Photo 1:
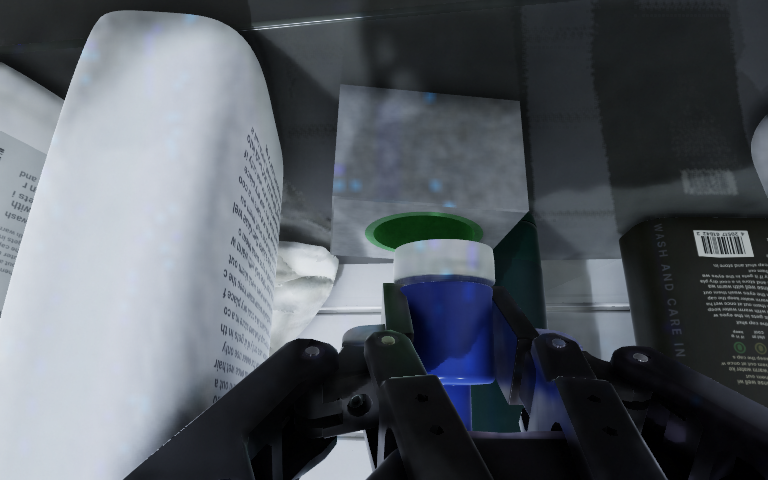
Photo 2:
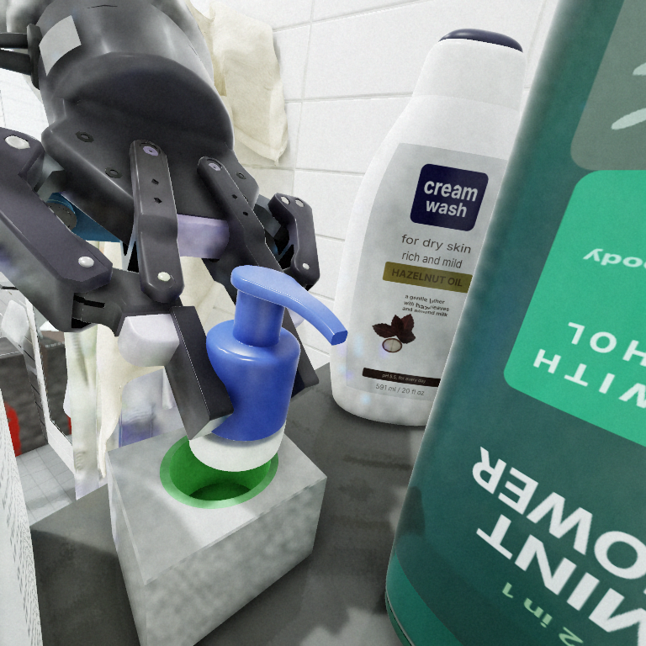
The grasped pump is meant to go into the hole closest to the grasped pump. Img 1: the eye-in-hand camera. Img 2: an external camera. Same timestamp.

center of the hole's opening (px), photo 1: x=423, y=235
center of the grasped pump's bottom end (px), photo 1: x=443, y=252
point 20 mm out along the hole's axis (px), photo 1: x=423, y=292
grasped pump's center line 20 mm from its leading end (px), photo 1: x=444, y=312
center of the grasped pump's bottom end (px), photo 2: x=236, y=435
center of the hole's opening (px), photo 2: x=222, y=459
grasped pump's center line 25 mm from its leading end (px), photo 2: x=245, y=379
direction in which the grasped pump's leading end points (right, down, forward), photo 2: [-0.23, 0.90, 0.37]
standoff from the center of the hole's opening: 6.5 mm
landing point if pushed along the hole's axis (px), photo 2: x=235, y=449
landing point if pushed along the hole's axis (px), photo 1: x=442, y=234

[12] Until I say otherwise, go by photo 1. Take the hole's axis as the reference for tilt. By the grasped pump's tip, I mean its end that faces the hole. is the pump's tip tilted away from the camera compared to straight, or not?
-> no

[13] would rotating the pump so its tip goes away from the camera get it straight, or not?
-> yes

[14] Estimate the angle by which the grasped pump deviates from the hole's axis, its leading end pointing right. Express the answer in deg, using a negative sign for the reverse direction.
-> 0

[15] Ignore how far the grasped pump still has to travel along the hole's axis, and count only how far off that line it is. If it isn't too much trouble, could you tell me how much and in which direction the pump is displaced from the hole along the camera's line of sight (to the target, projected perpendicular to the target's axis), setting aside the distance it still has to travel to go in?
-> 0.7 mm toward the camera

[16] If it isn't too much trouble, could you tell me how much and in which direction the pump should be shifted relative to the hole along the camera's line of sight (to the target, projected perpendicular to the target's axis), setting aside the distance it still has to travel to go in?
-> 0.7 mm away from the camera
